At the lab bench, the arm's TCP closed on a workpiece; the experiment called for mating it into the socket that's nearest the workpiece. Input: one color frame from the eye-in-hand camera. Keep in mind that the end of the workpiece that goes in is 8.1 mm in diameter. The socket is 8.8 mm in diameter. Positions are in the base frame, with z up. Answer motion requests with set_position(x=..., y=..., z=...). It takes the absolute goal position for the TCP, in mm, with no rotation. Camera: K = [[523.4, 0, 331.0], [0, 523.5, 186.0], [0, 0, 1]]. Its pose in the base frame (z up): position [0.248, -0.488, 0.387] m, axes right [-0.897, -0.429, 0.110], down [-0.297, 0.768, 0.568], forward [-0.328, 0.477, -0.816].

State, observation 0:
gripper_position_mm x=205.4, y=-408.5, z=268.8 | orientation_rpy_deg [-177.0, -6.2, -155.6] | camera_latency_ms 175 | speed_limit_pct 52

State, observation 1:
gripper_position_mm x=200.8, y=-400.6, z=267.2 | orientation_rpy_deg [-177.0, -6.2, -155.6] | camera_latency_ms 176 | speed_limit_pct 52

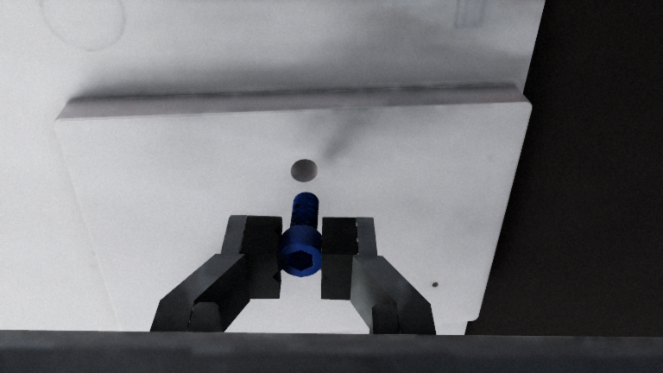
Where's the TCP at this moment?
x=200.8, y=-400.6, z=267.2
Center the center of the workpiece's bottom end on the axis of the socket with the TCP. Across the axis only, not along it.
set_position(x=202.1, y=-404.2, z=267.2)
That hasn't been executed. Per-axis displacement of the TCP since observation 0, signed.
x=-4.6, y=7.9, z=-1.6
